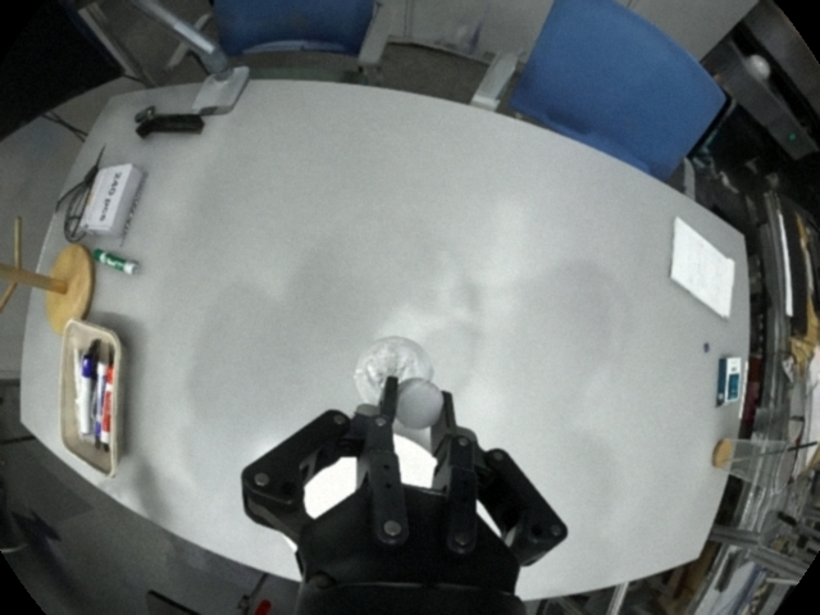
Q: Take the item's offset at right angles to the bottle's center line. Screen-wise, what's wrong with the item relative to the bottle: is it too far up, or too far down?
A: It's too far down on the screen.
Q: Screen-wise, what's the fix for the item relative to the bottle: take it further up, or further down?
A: Take it further up on the screen.
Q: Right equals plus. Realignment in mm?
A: -10 mm
